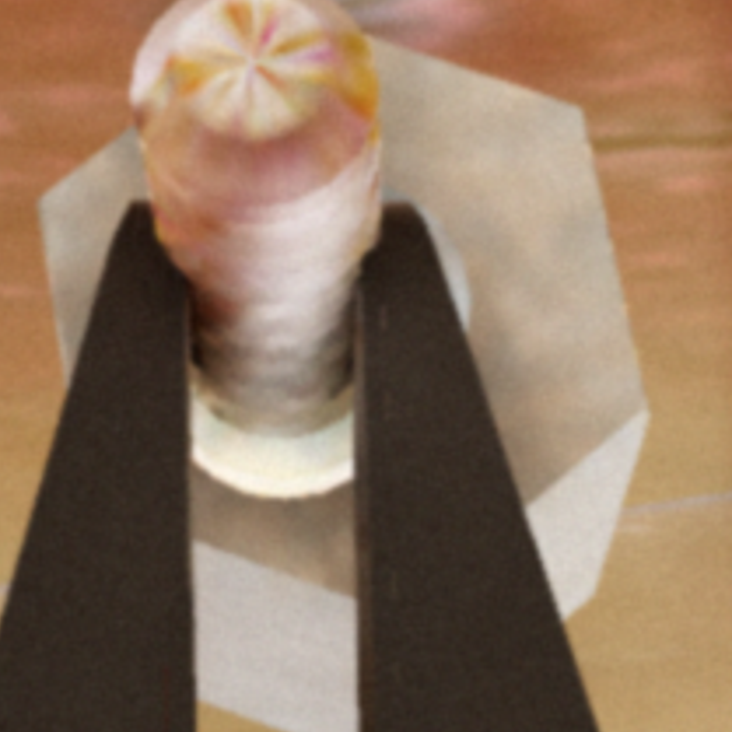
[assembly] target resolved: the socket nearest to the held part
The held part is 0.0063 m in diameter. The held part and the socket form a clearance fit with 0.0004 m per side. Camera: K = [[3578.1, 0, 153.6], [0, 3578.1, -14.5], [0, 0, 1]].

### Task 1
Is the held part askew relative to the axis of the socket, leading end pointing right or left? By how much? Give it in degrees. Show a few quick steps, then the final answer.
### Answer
Leading end at (285,389)
20 mm back along its center line: (258,124)
If it were straight, that would be at (273,134)
The difference has a component of 15.4 px left
At about 47.75 px/mm, that's 15.4 / 47.75 = 0.3 mm
Its tail end leans asin(0.3 / 20) = 1° that way, so its leading end points right
Answer: Right, 1°

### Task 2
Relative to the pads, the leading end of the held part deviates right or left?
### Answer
Right

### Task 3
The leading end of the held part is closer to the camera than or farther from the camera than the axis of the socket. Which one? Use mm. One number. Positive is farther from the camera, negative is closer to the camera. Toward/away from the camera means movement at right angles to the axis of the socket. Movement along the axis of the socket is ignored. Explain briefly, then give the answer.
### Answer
Leading end at (285,389), socket at (338,300)
Gap along the axis ≈ 2.3 mm
Pushed straight in, it lands at (286,412)
Its miss has a component of 110.8 px closer to the camera
Scale that way ≈ 36.0 px/mm
Offset = 110.8 / 36.0 = 3.1 mm
Answer: -3.1

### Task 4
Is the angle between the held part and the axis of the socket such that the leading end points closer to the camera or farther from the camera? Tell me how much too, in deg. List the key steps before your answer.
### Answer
If it were straight, the held part would be seen about 15° from end-on
It's seen about 16° from end-on
Its tail end leans 16 - 15 = 1° farther from the camera, so its leading end points closer to the camera
Answer: Closer, 1°
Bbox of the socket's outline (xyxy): [206, 175, 470, 429]
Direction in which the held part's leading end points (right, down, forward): [0.06, 0.38, 0.92]
